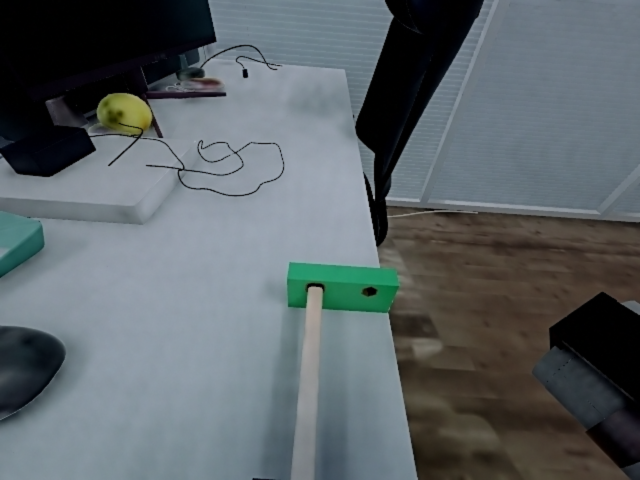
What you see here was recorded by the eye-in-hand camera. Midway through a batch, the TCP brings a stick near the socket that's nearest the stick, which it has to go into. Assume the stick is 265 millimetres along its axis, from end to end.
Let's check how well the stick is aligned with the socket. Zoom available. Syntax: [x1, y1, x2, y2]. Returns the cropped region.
[260, 260, 360, 360]
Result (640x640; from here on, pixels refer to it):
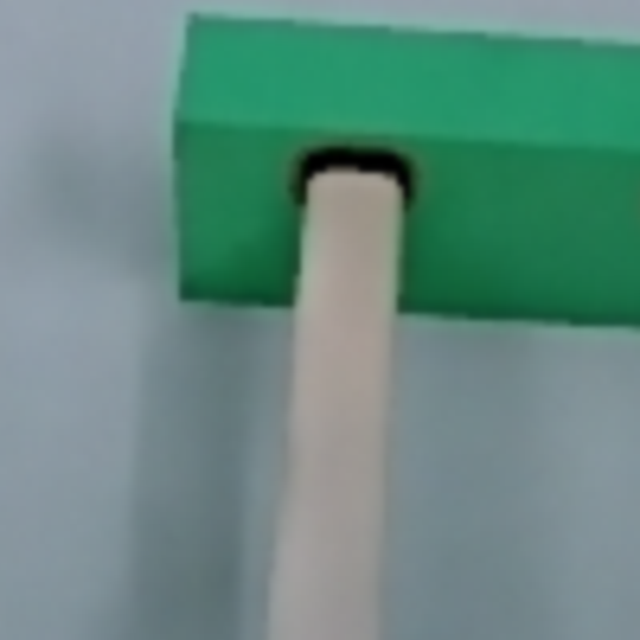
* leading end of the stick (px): [354, 196]
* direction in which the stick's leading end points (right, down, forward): [0.04, -0.68, 0.73]
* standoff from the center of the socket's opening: 0.8 mm
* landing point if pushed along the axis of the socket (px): [354, 192]
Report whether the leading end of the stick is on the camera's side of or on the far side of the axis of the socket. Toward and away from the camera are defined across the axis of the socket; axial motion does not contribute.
far side
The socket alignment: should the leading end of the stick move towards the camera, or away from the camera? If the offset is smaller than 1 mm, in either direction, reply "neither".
towards
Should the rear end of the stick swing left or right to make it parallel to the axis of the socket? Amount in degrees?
right, 1°
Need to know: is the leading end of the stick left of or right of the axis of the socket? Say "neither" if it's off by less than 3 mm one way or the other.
neither
